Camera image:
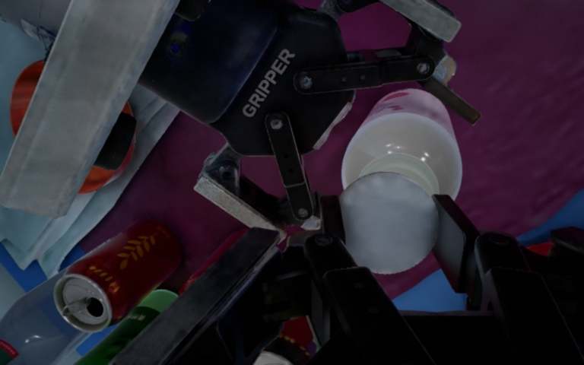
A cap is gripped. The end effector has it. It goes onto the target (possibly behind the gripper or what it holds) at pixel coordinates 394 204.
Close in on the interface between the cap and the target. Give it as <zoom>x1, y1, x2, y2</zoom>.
<zoom>280, 130, 470, 320</zoom>
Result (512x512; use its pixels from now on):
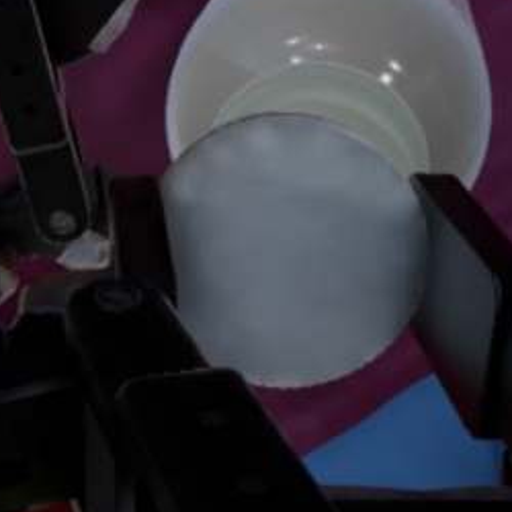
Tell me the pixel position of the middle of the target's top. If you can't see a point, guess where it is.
(308, 200)
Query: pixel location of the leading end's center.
(277, 238)
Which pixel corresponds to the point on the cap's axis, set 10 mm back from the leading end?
(287, 259)
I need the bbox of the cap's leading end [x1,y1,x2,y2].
[145, 109, 411, 360]
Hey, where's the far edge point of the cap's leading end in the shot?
(261, 360)
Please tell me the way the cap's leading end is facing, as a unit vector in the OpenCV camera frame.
[0.06, -0.21, 0.97]
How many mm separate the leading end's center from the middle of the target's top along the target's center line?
24 mm
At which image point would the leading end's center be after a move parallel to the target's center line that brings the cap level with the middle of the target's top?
(286, 184)
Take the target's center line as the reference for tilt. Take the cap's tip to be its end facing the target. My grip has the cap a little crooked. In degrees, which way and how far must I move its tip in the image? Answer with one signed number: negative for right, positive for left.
-11°
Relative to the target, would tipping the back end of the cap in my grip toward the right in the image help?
No
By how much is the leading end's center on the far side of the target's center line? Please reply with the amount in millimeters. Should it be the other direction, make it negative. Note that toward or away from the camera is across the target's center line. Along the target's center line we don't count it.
-2
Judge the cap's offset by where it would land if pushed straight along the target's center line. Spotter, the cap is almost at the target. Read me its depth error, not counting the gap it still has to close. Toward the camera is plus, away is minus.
+2 mm
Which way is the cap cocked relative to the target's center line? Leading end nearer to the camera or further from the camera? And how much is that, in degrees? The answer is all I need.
7° further
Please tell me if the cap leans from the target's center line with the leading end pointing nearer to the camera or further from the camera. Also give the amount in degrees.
7° further
